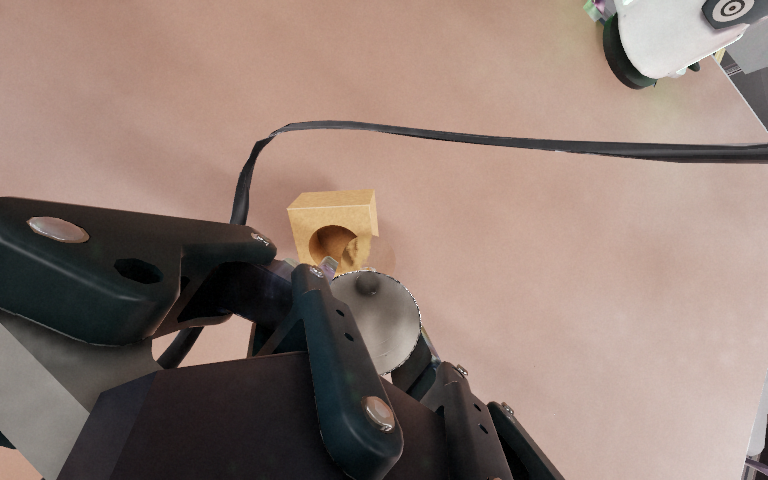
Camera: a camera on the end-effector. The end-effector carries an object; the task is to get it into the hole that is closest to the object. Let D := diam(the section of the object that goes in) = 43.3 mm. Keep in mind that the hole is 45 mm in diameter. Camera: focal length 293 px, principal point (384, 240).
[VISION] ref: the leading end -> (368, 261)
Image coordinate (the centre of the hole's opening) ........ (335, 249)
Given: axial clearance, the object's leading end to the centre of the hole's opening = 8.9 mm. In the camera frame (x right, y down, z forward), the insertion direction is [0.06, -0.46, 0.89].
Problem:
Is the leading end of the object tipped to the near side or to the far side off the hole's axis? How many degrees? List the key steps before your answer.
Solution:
If it were straight, the object would be seen about 32° from end-on
It's seen about 13° from end-on
Its tail end leans 32 - 13 = 19° to the near side, so its leading end points to the far side
So: Far side, 19 deg
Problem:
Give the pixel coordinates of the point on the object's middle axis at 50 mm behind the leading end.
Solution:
(367, 279)
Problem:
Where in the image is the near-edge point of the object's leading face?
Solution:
(376, 235)
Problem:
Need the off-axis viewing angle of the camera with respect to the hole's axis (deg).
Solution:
32 deg
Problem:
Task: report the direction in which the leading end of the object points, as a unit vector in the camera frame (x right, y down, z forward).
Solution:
[-0.04, -0.16, 0.99]
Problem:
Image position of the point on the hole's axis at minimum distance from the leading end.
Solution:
(333, 255)
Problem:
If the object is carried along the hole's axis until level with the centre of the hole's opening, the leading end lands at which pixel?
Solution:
(369, 255)
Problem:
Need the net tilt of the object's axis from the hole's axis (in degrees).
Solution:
19 deg
